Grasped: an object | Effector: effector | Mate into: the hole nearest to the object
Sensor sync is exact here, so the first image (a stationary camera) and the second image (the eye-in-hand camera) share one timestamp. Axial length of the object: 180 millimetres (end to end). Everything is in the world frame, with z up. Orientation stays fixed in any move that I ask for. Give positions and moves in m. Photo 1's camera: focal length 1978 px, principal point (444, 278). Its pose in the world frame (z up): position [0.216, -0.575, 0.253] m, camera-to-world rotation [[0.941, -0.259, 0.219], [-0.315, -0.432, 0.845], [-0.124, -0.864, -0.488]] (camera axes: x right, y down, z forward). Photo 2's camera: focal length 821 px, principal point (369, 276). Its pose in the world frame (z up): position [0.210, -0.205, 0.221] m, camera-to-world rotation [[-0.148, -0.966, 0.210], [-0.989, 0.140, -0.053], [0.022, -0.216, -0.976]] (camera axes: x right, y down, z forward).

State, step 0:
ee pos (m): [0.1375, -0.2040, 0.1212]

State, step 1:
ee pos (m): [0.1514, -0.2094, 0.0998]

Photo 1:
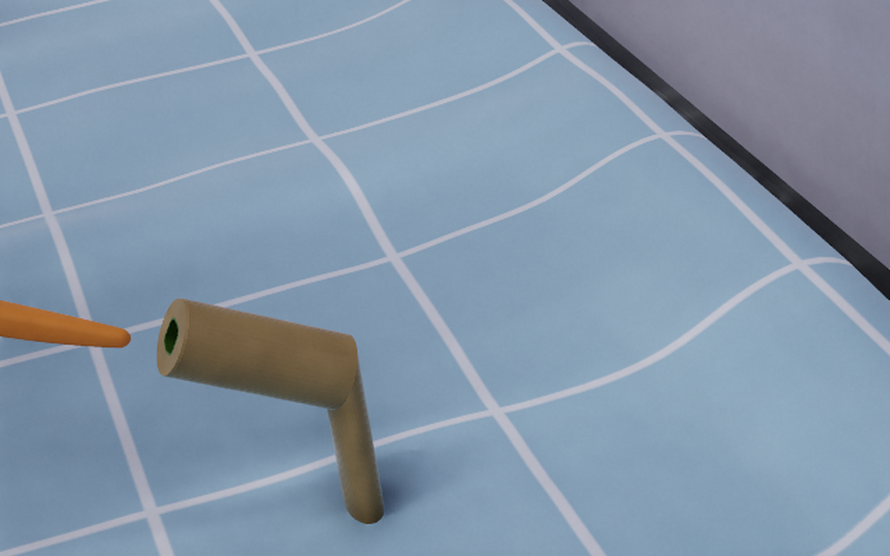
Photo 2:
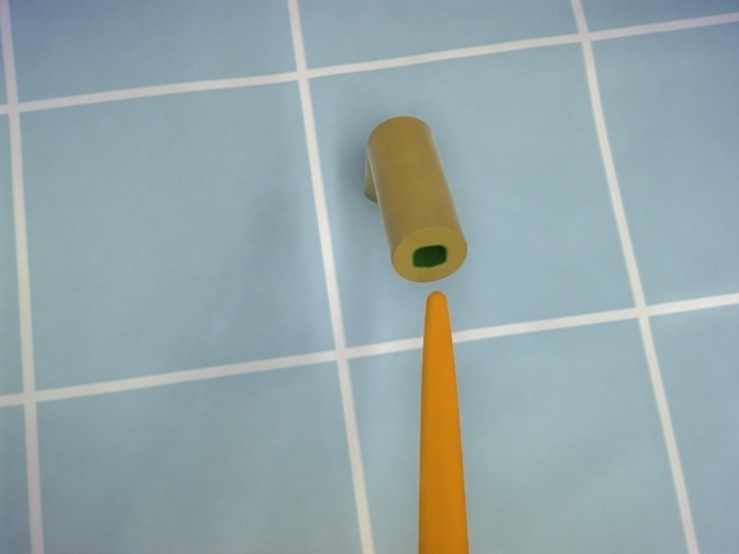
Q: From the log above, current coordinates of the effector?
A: [0.1514, -0.2094, 0.0998]
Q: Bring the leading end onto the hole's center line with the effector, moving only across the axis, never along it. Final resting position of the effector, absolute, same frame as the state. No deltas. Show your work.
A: Now at [0.1514, -0.2094, 0.0998]
Move by [0.0013, -0.0001, 0.0022]
x: 0.1514 + 0.0013 = 0.1527
y: -0.2094 - 0.0001 = -0.2095
z: 0.0998 + 0.0022 = 0.1020
=> [0.1527, -0.2095, 0.1020]
